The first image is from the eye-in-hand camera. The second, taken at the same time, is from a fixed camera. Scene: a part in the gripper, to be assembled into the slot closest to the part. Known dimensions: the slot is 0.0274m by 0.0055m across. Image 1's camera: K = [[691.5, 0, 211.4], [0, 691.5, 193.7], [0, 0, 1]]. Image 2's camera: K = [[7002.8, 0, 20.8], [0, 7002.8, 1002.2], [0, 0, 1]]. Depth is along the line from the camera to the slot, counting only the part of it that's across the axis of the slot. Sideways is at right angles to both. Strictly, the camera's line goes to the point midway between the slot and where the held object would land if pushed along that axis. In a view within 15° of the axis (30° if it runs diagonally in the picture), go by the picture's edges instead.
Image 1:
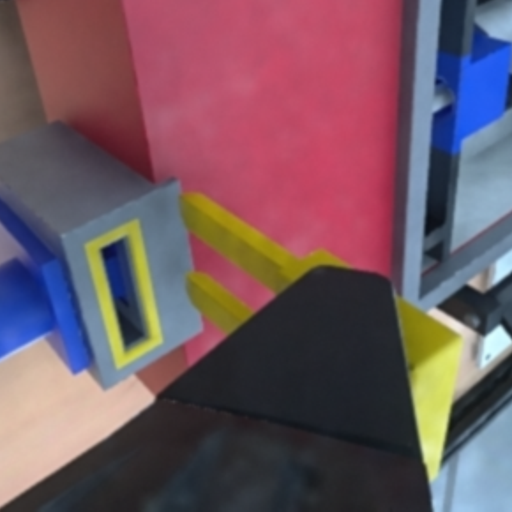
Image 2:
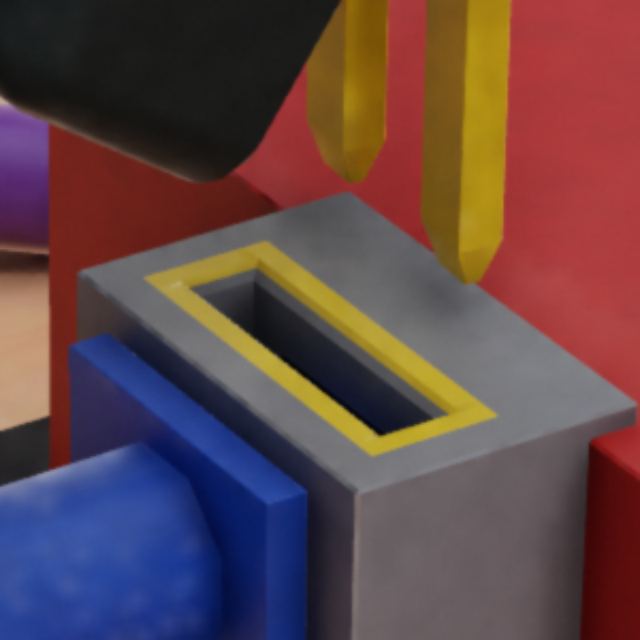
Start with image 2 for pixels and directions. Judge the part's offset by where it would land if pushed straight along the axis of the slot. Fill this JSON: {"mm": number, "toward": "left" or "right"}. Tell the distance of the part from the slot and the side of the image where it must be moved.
{"mm": 6.5, "toward": "left"}

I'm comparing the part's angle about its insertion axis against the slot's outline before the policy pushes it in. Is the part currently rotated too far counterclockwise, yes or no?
No.

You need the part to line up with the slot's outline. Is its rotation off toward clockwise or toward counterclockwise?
It's off toward clockwise.

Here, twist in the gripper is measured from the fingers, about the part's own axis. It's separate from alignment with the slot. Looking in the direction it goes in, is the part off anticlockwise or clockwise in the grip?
clockwise

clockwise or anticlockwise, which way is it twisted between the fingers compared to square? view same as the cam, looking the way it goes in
clockwise

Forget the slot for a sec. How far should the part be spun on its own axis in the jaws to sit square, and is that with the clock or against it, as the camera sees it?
5.4 degrees against the clock

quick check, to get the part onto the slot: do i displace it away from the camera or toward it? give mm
toward the camera, 14.7 mm

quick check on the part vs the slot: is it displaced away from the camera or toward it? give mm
away from the camera, 14.7 mm

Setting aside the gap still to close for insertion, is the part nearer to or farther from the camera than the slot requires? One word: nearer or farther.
farther
